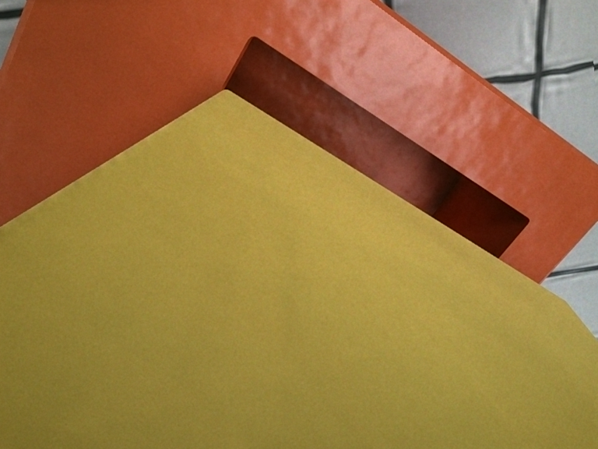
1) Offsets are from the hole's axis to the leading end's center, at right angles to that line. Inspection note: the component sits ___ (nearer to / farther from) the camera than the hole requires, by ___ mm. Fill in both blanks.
Farther from, 6.2 mm

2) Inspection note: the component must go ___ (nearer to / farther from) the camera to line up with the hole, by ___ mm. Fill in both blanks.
Nearer to, 6.2 mm

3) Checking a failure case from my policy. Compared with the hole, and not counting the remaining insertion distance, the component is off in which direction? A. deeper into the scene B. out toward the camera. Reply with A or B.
A

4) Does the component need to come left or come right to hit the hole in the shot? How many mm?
Right, 4.3 mm

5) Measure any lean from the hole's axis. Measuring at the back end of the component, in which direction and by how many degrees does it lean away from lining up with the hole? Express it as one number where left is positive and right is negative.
+9°
